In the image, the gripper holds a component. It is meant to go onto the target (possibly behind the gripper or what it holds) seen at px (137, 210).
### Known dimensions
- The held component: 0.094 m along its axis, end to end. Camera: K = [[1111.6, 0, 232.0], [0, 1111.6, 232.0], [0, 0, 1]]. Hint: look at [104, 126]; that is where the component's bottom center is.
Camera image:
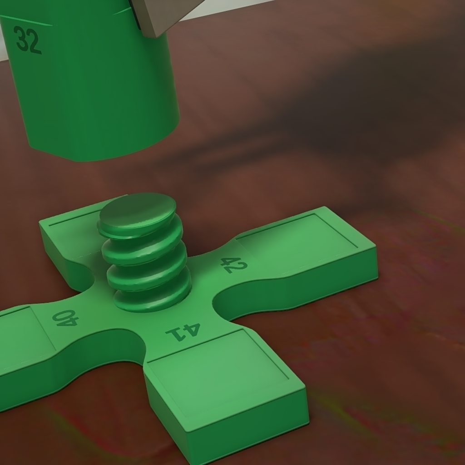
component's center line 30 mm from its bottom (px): [83, 22]
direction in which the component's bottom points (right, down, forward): [0.12, 0.86, 0.50]
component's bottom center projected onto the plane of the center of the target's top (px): [118, 200]
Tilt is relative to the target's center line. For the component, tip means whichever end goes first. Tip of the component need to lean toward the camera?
Yes
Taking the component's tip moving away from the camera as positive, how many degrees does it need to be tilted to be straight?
-2°
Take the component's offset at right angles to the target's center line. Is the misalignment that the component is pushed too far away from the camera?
Yes
